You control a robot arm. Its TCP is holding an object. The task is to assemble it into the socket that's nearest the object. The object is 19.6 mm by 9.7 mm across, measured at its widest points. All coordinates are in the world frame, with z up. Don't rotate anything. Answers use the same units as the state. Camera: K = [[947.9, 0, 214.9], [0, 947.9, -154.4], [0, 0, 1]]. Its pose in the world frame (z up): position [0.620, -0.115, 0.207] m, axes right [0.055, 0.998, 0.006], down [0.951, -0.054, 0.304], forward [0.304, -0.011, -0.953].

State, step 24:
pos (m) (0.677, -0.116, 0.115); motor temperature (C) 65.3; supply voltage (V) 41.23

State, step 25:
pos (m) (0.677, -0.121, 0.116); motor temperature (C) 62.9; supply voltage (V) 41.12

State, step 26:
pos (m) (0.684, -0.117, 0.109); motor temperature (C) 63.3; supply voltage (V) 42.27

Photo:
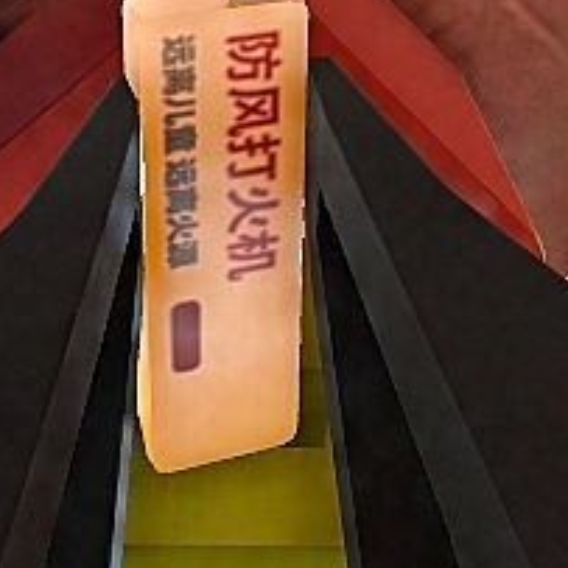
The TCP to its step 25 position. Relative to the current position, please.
(-0.007, -0.004, 0.007)

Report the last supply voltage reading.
42.27 V

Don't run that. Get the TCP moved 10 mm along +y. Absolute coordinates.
(0.684, -0.107, 0.109)
